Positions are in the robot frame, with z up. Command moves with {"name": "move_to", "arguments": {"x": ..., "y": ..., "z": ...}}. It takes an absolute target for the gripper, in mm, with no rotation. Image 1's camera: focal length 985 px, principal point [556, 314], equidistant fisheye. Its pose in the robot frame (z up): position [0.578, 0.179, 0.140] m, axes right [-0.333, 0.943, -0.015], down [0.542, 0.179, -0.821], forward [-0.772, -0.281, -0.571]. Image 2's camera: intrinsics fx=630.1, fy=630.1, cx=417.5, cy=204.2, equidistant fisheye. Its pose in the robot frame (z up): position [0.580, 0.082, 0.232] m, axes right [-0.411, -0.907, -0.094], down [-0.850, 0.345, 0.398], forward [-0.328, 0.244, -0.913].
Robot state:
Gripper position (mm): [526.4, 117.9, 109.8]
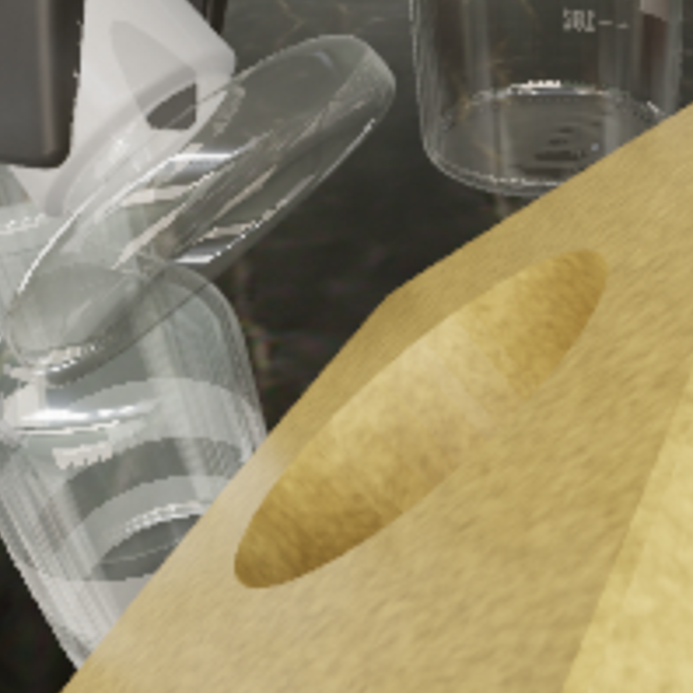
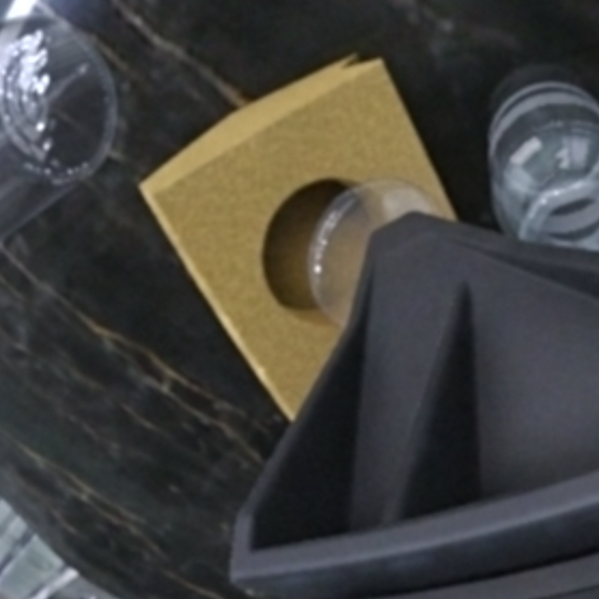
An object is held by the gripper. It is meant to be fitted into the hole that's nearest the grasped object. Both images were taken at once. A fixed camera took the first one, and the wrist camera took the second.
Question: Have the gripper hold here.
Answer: {"name": "move_to", "arguments": {"x": 526.4, "y": 117.9, "z": 109.8}}
